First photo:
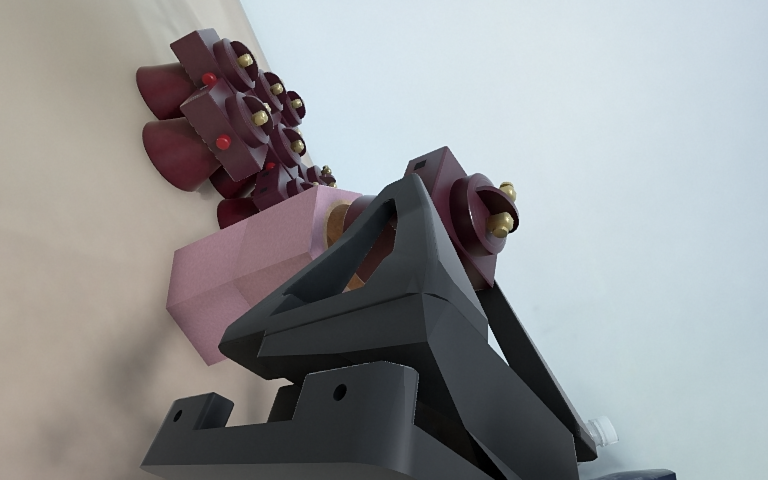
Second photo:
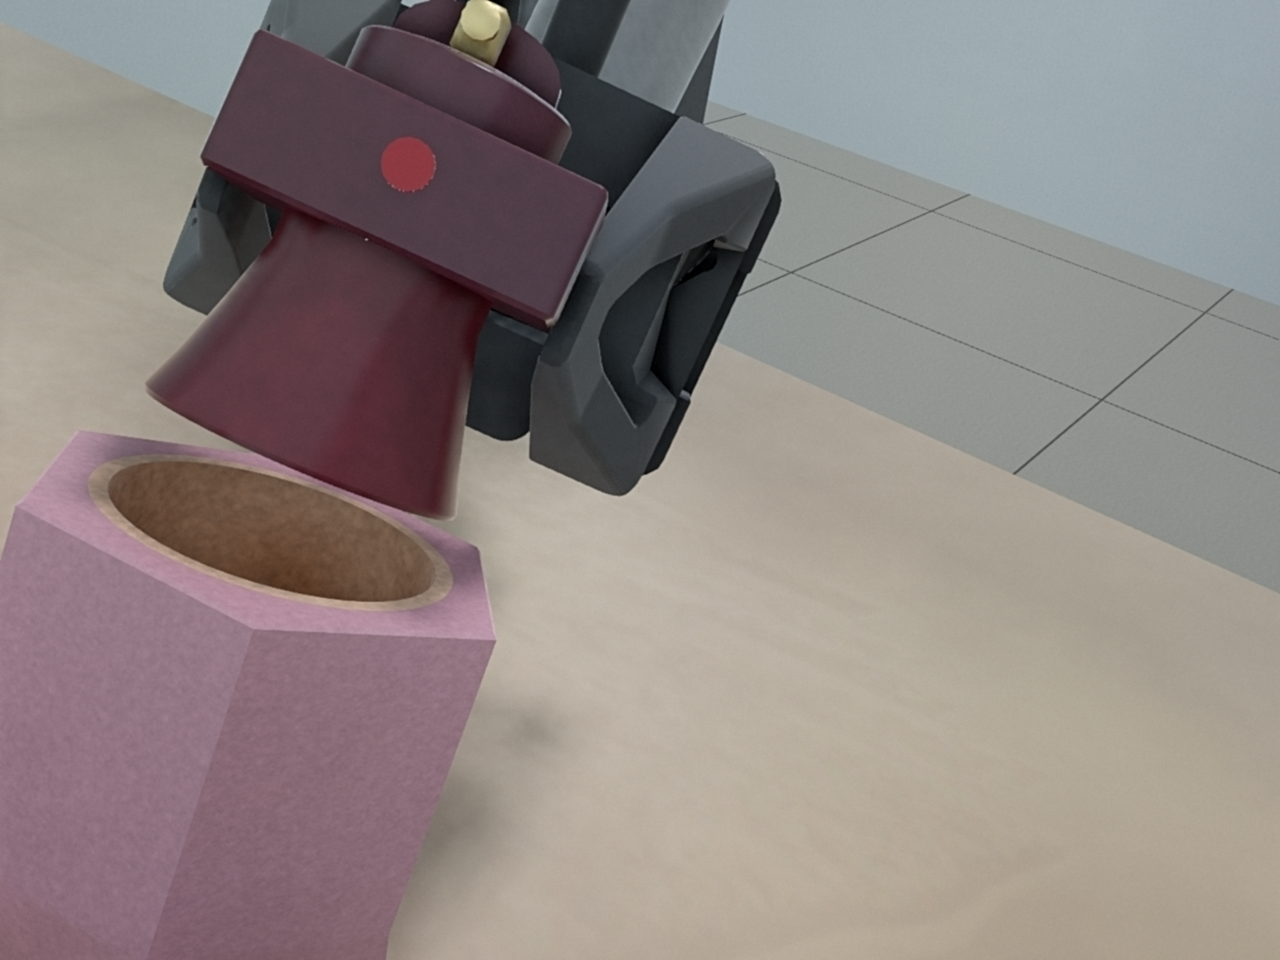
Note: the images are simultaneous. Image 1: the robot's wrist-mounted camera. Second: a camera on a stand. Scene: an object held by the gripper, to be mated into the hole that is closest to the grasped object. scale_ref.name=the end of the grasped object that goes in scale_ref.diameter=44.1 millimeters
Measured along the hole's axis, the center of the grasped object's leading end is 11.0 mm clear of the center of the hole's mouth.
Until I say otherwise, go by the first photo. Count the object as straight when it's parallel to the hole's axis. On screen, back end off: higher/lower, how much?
Lower, 3°
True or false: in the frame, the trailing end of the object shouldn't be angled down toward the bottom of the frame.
True
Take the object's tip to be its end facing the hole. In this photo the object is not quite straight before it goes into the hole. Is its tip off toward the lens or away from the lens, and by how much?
Away from the lens, 11°
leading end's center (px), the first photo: [377, 242]
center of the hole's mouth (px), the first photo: [358, 249]
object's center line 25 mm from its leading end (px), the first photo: [423, 230]
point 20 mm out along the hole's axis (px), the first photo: [394, 237]
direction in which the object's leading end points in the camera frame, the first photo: [-0.76, 0.20, 0.62]
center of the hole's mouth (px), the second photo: [277, 527]
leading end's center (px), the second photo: [303, 453]
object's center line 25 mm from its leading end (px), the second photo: [379, 283]
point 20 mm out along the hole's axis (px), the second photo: [321, 390]
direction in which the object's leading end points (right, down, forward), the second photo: [-0.41, 0.91, 0.03]
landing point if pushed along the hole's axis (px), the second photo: [279, 528]
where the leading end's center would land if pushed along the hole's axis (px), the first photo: [358, 249]
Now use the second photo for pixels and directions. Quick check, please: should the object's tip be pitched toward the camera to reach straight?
No
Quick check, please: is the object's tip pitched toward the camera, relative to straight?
Yes
